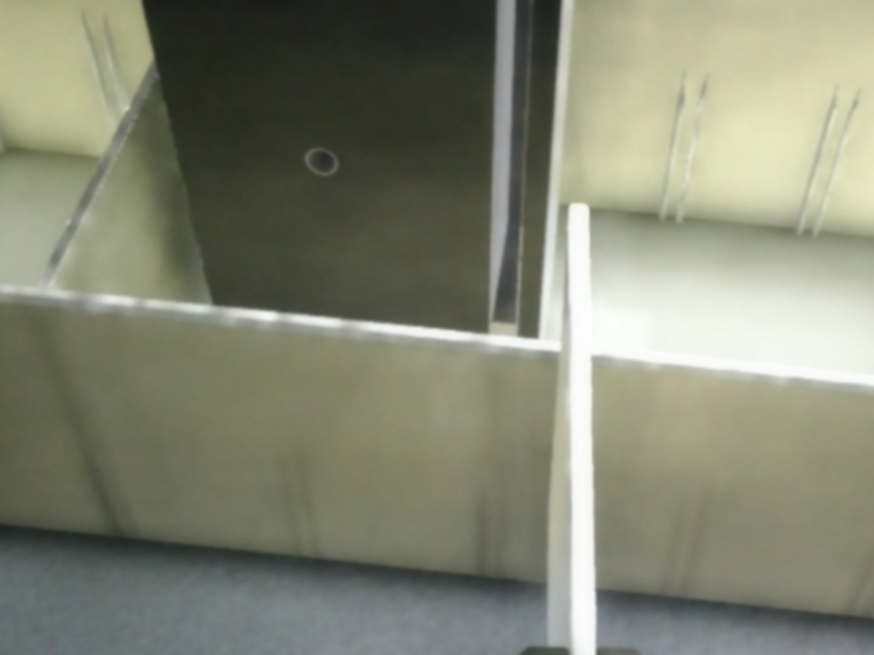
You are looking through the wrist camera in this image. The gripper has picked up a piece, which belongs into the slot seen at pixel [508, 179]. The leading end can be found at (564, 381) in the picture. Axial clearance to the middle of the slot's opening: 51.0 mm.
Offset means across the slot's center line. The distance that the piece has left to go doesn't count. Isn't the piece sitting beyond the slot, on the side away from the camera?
No

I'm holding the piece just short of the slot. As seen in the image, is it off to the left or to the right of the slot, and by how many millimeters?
To the right, 12.5 mm

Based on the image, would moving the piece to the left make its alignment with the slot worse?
No

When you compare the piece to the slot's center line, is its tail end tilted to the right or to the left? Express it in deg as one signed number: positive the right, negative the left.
4.9

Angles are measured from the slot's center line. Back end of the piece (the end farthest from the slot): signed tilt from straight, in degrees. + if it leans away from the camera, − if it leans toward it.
4.1°

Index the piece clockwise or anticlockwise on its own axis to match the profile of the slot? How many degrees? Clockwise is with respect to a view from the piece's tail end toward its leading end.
0.9° clockwise

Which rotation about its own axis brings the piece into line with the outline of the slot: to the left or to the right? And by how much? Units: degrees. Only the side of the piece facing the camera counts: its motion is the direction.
0.9° right
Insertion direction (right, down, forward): [0.09, -0.76, 0.64]
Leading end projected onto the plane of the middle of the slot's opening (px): (588, 151)
